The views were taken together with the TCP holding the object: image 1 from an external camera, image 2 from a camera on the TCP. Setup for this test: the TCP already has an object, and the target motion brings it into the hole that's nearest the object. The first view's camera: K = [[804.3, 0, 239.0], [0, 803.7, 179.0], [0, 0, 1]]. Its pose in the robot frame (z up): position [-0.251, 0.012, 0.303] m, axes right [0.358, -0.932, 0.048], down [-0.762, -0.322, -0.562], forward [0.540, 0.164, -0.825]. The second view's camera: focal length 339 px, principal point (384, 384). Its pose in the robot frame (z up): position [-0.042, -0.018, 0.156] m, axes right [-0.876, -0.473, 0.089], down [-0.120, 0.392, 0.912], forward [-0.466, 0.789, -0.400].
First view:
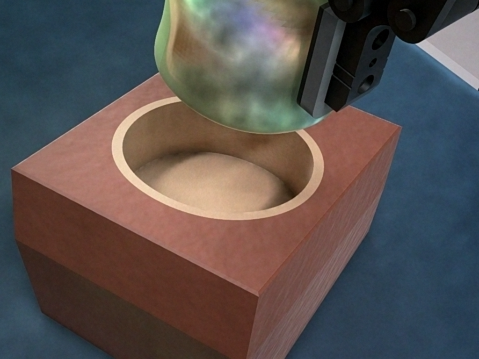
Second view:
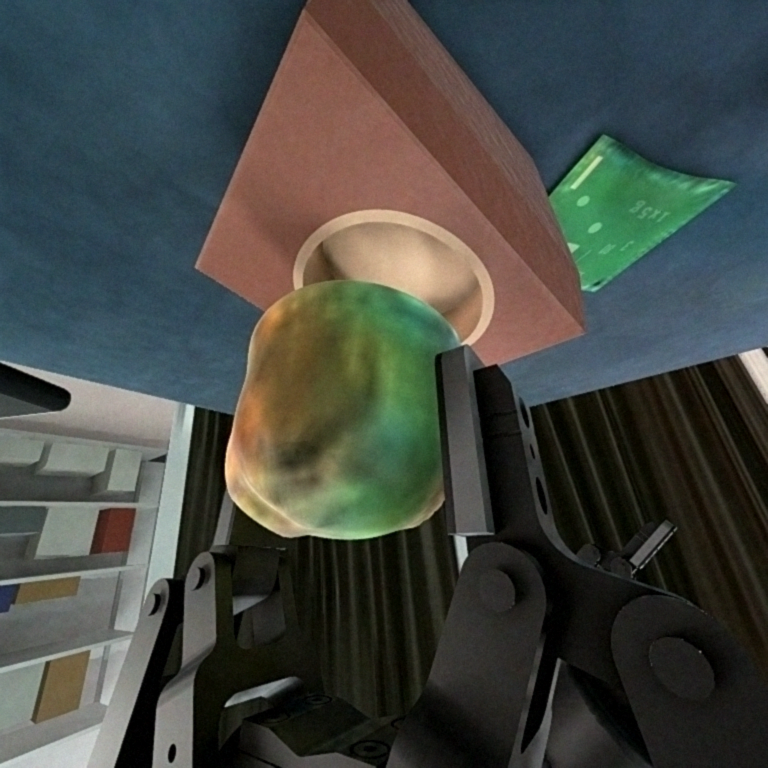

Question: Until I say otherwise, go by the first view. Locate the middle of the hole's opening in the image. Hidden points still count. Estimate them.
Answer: (219, 151)
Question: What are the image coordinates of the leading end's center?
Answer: (248, 73)
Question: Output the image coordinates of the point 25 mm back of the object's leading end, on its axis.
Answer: (265, 9)
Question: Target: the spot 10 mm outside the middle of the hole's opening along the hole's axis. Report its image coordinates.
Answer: (222, 127)
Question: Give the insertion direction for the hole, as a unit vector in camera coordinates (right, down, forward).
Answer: [-0.13, 0.79, 0.60]
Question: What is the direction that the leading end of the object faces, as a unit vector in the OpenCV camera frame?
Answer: [-0.19, 0.69, 0.70]
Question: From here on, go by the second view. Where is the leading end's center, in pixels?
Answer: (358, 356)
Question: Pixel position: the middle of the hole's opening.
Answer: (389, 306)
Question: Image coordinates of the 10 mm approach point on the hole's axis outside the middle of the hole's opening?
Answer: (383, 326)
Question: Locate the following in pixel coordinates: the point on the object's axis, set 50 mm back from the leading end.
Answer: (335, 535)
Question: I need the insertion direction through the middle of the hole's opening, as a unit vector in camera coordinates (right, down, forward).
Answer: [0.21, -0.84, 0.50]
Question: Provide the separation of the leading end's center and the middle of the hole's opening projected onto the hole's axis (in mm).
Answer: 28.8 mm
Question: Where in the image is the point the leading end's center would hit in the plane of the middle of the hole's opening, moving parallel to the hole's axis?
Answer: (379, 290)
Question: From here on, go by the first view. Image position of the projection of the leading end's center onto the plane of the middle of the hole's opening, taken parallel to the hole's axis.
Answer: (237, 145)
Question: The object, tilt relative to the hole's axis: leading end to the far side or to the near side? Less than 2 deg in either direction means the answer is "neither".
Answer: far side
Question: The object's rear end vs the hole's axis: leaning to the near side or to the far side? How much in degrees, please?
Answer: near side, 8 deg
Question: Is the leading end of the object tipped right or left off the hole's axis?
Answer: left
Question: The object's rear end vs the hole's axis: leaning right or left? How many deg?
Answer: right, 5 deg
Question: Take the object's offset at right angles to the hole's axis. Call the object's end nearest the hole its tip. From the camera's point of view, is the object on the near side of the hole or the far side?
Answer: The far side.
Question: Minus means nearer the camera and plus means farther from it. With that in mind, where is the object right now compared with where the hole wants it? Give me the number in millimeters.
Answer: +5.1 mm
